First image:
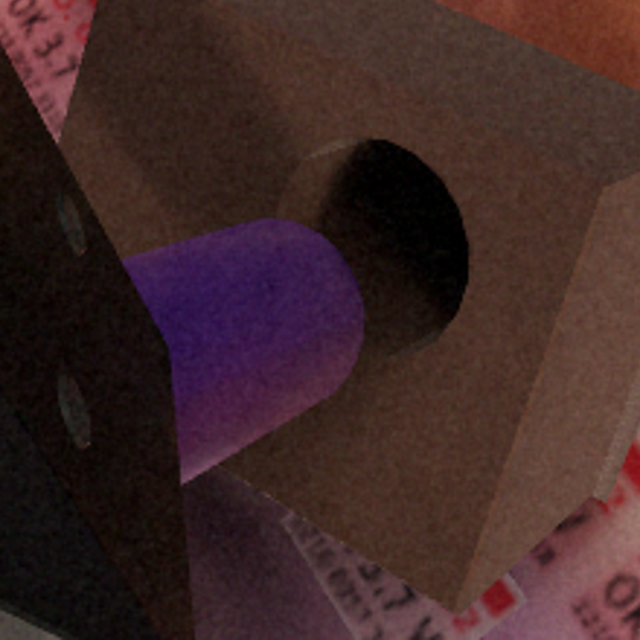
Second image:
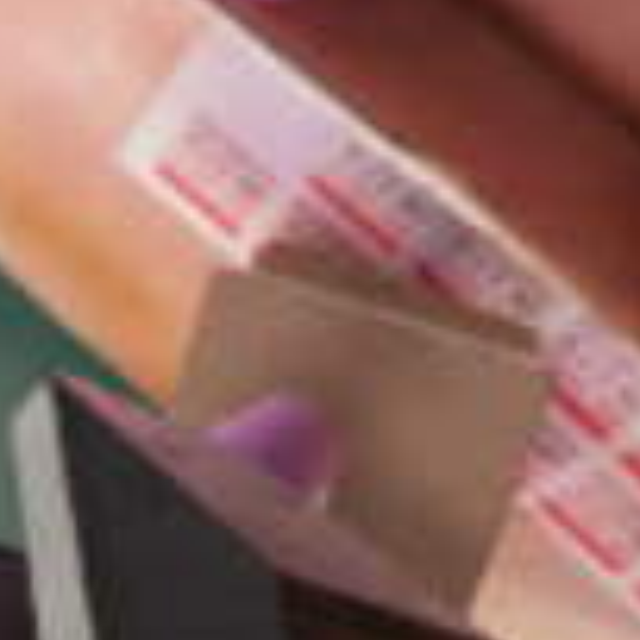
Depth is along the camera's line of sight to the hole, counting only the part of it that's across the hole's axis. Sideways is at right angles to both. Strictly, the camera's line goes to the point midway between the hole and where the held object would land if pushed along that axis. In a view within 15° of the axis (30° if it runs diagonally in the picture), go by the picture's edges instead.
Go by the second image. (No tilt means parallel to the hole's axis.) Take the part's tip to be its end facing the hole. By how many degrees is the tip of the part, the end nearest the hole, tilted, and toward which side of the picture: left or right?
9° to the right
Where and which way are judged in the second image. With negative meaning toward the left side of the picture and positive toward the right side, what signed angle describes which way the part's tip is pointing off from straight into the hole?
+9°
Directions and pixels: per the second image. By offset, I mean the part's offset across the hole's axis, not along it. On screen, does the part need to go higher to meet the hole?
No
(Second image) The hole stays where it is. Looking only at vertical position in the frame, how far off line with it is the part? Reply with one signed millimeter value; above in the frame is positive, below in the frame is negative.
+5 mm
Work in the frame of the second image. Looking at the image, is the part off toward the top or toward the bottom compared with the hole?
It's off toward the top of the image.
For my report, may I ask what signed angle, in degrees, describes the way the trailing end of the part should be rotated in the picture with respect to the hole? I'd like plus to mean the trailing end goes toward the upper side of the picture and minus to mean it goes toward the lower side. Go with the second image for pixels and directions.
+5°
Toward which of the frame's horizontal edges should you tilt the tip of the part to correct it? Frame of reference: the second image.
Toward the bottom edge
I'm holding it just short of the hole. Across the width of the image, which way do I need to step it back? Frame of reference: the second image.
To the left.
